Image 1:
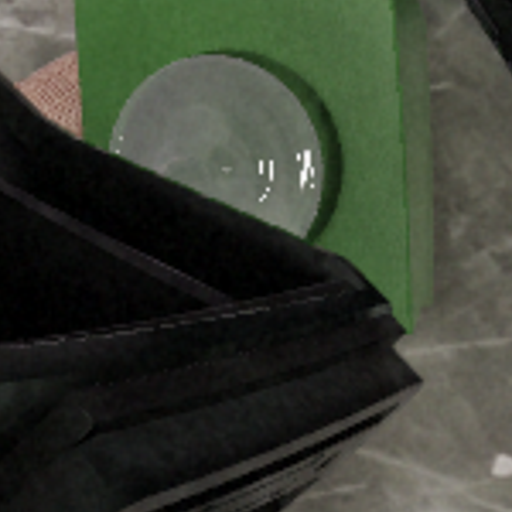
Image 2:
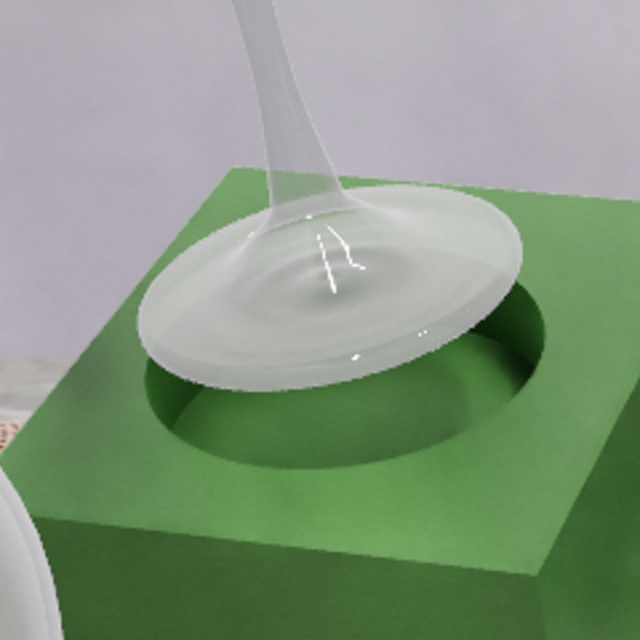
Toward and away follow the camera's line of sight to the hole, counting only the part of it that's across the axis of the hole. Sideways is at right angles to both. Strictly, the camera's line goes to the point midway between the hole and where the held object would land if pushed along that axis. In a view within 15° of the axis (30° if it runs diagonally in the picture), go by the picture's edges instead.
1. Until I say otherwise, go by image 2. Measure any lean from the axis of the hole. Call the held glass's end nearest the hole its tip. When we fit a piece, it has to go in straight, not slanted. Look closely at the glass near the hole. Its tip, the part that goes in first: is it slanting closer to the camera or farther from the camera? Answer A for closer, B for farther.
A
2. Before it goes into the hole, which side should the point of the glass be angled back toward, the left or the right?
It should be angled back toward the left.
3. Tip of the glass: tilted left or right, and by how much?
Right by 4.3°
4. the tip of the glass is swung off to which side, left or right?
right
